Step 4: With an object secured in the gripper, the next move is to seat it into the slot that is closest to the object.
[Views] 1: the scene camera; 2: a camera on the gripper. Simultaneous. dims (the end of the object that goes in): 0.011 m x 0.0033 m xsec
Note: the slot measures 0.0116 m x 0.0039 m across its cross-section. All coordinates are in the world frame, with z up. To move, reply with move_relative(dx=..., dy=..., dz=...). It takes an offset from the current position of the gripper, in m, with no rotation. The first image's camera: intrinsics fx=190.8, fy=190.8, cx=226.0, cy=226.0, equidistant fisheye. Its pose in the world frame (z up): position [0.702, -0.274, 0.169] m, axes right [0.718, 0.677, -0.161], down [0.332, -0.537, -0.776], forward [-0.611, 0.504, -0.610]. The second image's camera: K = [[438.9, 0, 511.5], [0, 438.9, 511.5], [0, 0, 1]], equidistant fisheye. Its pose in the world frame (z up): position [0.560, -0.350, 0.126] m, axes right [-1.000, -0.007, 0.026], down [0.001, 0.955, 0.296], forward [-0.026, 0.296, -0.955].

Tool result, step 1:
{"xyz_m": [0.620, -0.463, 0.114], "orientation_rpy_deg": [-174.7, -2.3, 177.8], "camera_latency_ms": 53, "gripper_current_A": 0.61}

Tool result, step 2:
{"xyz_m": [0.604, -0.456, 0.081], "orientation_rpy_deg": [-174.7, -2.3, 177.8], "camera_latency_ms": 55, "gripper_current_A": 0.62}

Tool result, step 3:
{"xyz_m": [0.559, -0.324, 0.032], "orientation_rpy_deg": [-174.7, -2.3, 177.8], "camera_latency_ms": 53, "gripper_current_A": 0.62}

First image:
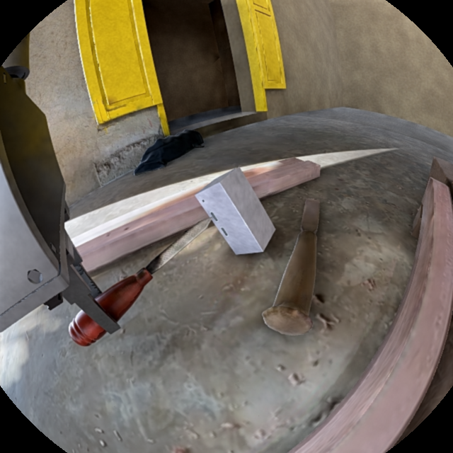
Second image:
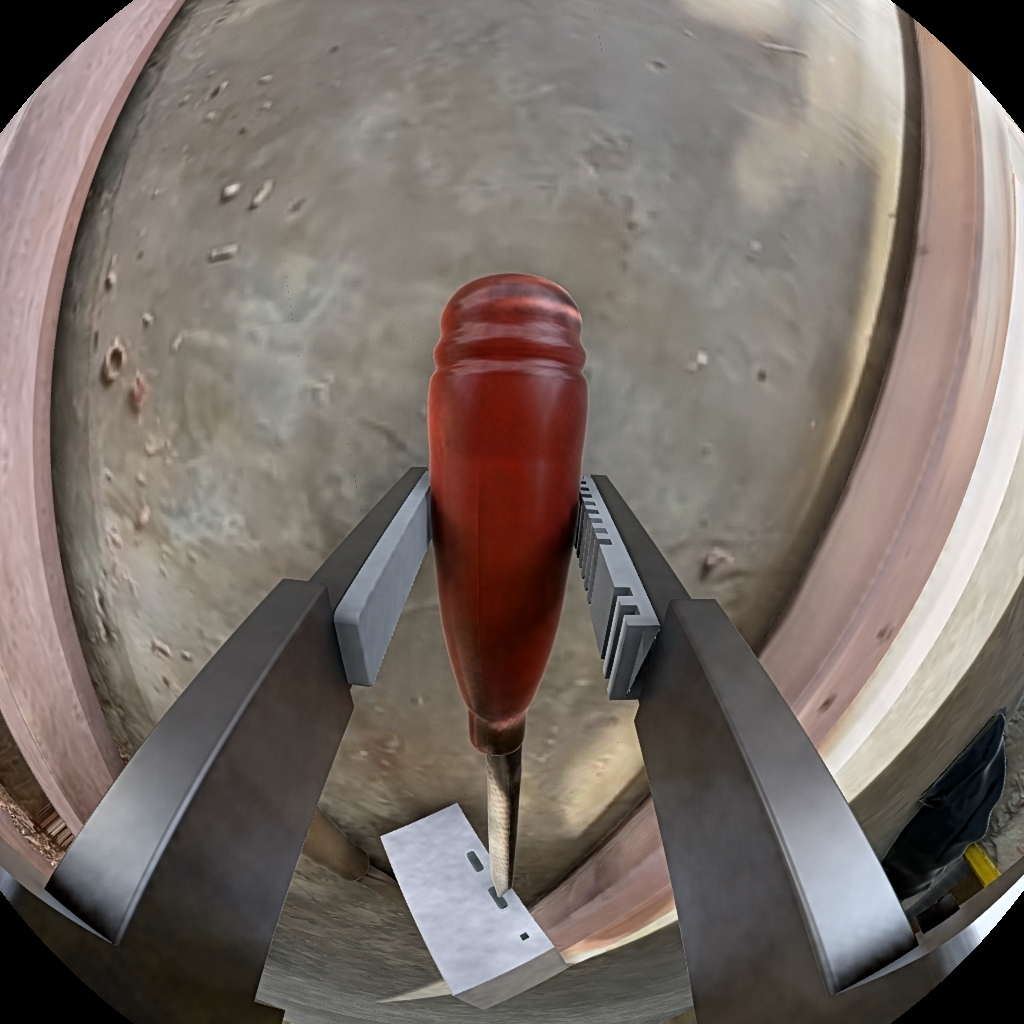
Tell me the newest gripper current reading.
0.62 A

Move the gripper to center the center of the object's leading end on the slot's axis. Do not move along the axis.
move_relative(dx=0.002, dy=0.000, dz=0.000)

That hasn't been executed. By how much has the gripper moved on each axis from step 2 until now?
[-0.045, 0.132, -0.049]
